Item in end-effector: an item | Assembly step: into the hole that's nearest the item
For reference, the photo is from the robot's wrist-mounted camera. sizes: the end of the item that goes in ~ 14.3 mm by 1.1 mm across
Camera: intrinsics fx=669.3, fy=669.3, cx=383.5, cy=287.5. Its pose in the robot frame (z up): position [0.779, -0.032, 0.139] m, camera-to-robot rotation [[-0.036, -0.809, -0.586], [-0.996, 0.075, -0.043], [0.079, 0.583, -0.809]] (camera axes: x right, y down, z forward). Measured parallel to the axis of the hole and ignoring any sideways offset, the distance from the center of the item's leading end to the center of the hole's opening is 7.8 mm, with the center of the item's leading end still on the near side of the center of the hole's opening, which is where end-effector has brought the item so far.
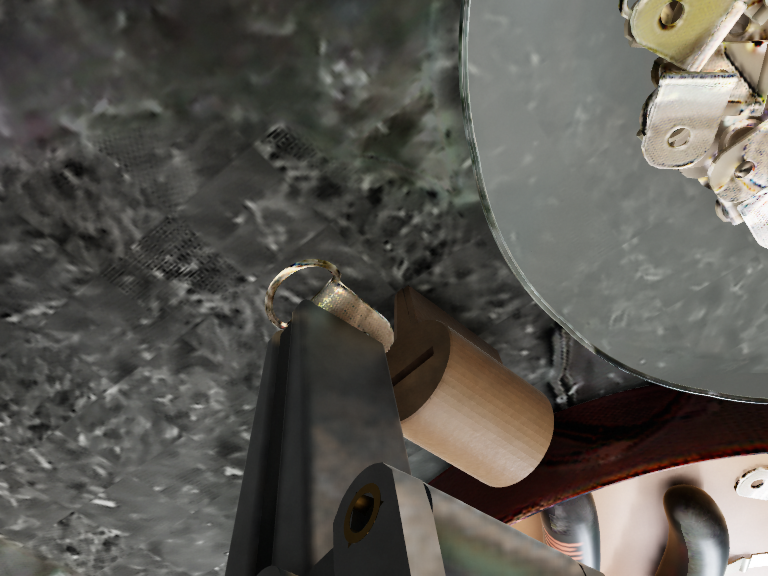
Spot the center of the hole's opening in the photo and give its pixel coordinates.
(408, 370)
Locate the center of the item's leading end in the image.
(381, 356)
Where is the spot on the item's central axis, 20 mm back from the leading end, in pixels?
(314, 304)
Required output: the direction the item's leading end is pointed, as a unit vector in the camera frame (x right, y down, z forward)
[0.70, 0.59, 0.41]
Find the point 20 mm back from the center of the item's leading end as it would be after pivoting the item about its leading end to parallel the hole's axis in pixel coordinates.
(310, 311)
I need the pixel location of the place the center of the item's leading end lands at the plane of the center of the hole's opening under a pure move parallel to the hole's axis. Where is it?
(407, 372)
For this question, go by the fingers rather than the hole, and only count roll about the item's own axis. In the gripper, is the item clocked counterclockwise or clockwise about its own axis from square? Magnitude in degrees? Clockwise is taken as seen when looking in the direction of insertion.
6° counterclockwise
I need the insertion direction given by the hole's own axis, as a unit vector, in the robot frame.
[-0.70, -0.71, 0.00]
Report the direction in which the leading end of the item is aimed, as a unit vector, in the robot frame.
[-0.74, -0.67, 0.06]
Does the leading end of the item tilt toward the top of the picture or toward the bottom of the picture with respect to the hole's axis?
Down
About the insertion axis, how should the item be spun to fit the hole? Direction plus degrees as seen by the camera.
CW 12°
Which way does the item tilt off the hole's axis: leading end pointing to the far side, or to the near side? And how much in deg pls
1° to the near side
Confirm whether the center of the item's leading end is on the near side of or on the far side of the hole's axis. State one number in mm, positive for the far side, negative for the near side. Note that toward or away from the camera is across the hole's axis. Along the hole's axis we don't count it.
-0.2
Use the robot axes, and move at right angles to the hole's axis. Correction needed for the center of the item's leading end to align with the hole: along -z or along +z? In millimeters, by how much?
0.5 mm -z
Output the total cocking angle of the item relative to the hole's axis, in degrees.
5
